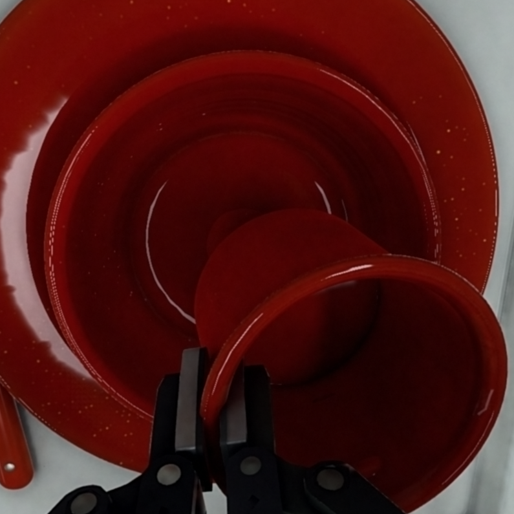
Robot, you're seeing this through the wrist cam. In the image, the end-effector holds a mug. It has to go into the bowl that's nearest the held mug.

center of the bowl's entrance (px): x=258, y=271
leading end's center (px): x=291, y=303
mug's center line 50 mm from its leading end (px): x=329, y=360
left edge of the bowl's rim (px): x=57, y=284
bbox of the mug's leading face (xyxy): [194, 207, 380, 385]
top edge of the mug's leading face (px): x=292, y=207
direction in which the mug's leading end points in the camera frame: [-0.26, -0.42, 0.87]
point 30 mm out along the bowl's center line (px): x=272, y=294
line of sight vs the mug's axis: 27 deg
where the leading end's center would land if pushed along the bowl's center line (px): x=285, y=294
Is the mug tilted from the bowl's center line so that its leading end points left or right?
left
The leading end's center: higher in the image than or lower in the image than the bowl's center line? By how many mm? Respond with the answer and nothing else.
lower, 11.0 mm
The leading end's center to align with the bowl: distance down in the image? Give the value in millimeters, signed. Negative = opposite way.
-11.0
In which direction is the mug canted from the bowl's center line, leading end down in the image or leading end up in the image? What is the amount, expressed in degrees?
up, 3 deg
